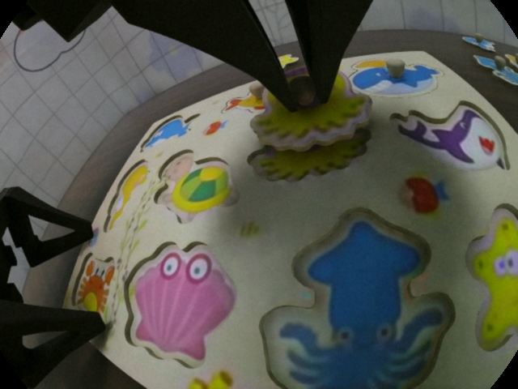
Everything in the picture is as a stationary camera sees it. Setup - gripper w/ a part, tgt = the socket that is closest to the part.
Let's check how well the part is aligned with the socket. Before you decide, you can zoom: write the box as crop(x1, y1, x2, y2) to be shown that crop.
crop(230, 30, 440, 240)
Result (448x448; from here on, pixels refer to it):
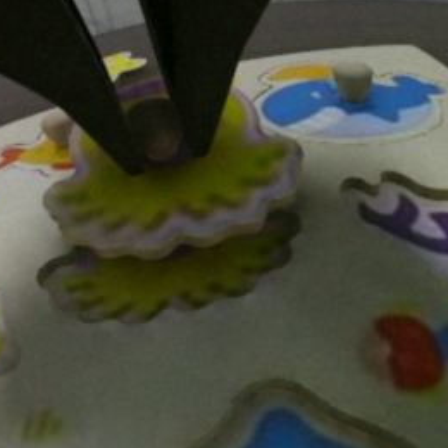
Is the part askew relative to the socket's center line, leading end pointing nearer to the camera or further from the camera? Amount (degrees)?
further, 15.1°
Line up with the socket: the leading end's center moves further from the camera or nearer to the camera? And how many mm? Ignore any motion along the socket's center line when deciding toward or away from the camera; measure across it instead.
nearer, 10.6 mm
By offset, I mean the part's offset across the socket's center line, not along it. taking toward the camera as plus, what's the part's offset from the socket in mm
-10.6 mm
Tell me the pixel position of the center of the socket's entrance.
(163, 230)
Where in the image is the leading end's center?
(168, 160)
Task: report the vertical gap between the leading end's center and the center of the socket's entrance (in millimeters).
11.3 mm
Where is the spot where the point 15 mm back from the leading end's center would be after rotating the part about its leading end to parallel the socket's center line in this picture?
(151, 102)
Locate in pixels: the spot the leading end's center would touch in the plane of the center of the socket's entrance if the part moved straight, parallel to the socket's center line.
(179, 199)
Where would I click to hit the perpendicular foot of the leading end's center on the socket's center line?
(151, 189)
